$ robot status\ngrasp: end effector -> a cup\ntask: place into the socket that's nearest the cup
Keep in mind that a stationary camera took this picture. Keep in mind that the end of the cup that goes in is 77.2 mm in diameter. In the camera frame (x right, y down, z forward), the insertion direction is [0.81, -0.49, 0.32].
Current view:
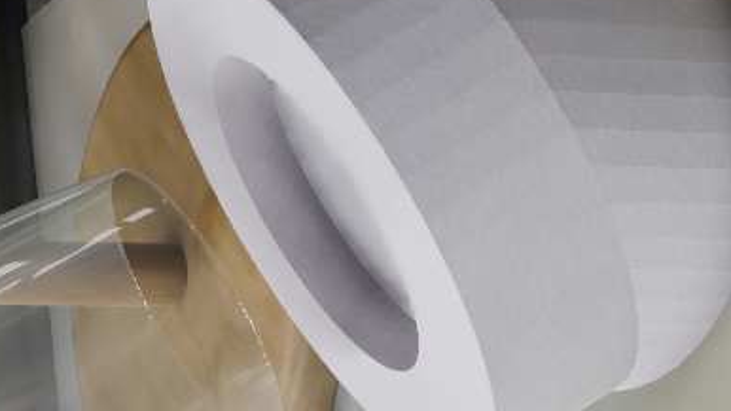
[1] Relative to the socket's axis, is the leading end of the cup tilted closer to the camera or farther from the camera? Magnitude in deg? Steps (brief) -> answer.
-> If it were straight, the cup would be seen about 77° from end-on
It's seen about 75° from end-on
Its back end leans 77 - 75 = 2° closer to the camera, so its leading end points farther from the camera
=> farther, 2°

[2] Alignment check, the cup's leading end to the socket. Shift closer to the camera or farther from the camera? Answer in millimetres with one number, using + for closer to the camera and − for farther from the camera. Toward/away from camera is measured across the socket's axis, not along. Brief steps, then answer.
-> Leading end at (196, 309), socket at (313, 214)
Gap along the axis ≈ 31.5 mm
Pushed straight in, it lands at (311, 239)
Its miss has a component of 14.6 px farther from the camera
Scale that way ≈ 1.18 px/mm
Offset = 14.6 / 1.18 = 12.4 mm
=> 12.4

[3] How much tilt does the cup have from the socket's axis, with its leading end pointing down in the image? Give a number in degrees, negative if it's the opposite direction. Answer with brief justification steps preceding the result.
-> Leading end at (196, 309)
30 mm back along its center line: (83, 374)
If it were straight, that would be at (84, 378)
The difference has a component of 3.5 px up in the image
At about 4.49 px/mm, that's 3.5 / 4.49 = 0.8 mm
Its back end leans asin(0.8 / 30) = 2° that way, so its leading end points down in the image
=> 2

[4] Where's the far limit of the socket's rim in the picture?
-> (273, 239)

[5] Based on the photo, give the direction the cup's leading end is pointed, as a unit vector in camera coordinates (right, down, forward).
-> [0.82, -0.46, 0.35]

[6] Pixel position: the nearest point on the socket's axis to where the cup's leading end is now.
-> (196, 285)
